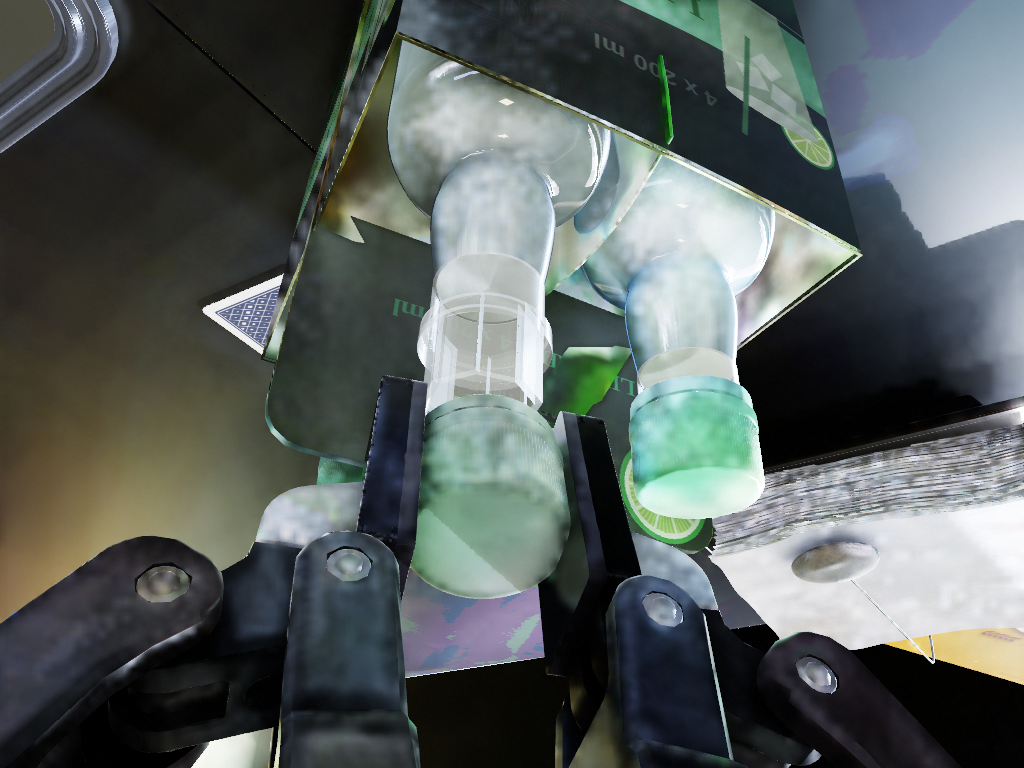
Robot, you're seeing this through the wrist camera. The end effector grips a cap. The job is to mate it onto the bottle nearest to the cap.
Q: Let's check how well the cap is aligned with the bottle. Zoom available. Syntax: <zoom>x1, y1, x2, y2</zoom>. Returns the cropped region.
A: <zoom>320, 330, 640, 650</zoom>
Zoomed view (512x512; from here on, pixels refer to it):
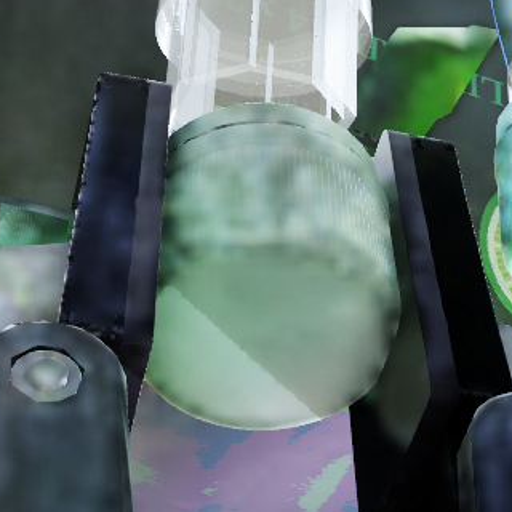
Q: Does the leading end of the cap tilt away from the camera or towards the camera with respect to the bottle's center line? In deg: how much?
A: 24° away
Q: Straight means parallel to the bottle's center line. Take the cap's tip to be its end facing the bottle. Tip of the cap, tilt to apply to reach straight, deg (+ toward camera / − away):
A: 24°
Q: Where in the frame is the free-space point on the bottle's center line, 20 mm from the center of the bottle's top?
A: [247, 290]
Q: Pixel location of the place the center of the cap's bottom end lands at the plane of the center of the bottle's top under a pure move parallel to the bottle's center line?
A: [265, 120]
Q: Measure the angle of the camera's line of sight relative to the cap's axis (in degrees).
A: 38
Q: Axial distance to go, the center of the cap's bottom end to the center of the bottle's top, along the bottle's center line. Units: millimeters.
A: 10 mm
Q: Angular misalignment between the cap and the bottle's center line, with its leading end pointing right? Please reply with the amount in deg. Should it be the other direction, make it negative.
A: -3
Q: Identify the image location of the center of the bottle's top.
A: [258, 117]
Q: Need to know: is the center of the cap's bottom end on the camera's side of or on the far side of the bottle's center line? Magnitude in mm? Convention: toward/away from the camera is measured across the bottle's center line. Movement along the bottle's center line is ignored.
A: 0 mm
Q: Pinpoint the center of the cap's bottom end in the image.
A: [260, 201]
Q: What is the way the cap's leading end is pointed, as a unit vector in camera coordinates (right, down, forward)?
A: [-0.05, -0.55, 0.84]
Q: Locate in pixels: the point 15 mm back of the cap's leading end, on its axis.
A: [264, 302]
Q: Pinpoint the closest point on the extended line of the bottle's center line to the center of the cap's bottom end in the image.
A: [253, 199]
